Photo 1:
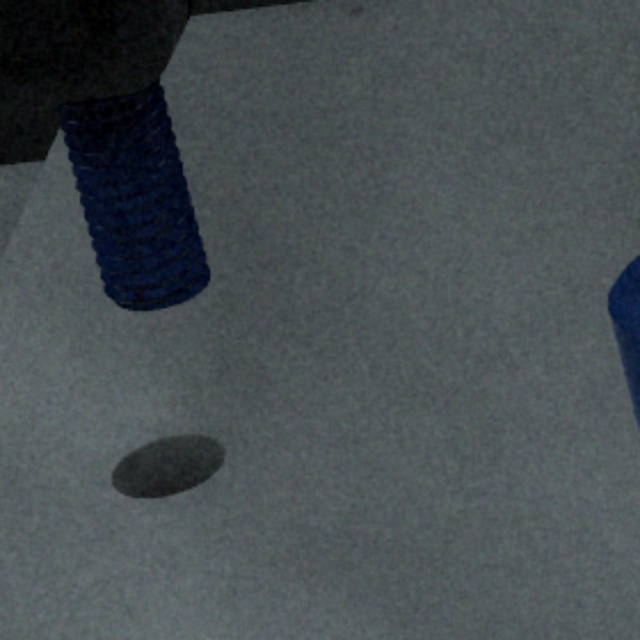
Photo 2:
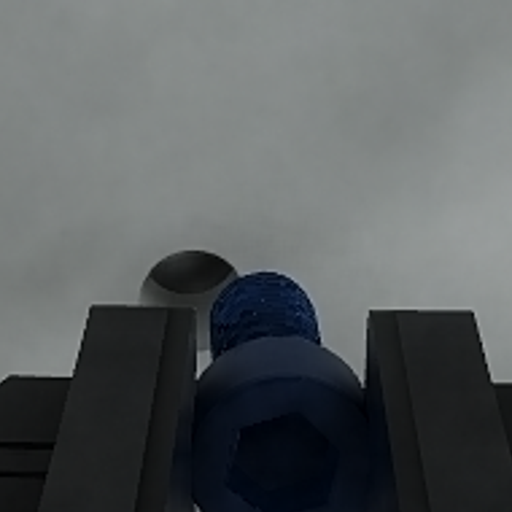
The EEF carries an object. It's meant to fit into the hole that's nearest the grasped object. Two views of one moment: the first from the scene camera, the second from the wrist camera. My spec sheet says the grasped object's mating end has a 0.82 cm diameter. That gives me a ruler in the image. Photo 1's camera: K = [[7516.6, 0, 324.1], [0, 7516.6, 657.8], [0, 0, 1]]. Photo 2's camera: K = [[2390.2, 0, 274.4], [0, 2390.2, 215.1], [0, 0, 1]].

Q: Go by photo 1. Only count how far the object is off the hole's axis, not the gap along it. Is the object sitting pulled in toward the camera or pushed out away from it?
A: Pulled in toward the camera, 6.4 mm.
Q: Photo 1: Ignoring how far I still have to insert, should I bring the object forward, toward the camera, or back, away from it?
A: I should bring it back.
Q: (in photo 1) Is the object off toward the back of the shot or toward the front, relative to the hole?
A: Toward the front
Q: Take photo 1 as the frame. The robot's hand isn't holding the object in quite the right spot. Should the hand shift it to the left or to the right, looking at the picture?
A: It should shift it to the left.
